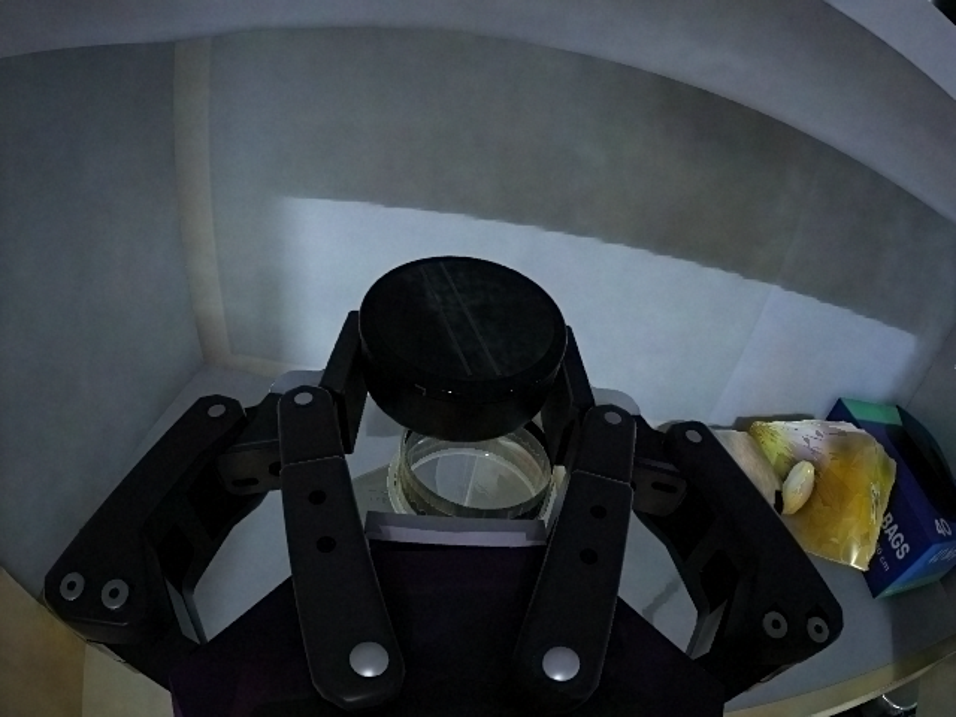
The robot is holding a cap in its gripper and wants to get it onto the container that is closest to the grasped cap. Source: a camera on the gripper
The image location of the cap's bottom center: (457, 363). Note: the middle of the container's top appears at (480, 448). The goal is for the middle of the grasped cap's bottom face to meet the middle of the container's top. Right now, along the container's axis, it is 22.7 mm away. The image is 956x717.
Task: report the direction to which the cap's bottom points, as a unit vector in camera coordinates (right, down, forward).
[-0.14, 0.69, 0.71]
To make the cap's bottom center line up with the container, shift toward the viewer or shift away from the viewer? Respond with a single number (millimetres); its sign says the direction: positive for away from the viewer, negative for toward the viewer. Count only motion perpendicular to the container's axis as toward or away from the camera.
-9.2
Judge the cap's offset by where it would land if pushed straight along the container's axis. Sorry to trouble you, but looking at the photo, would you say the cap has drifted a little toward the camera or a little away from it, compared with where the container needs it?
away
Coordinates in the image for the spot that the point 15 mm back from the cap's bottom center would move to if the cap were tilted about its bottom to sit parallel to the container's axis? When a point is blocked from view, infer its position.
(464, 318)
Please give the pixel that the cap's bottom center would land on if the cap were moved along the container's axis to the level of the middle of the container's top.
(449, 421)
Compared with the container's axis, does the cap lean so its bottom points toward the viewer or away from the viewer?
Away
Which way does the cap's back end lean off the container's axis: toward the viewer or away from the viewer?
Toward
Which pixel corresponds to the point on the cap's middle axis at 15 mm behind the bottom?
(463, 324)
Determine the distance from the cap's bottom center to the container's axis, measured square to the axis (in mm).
14.4 mm
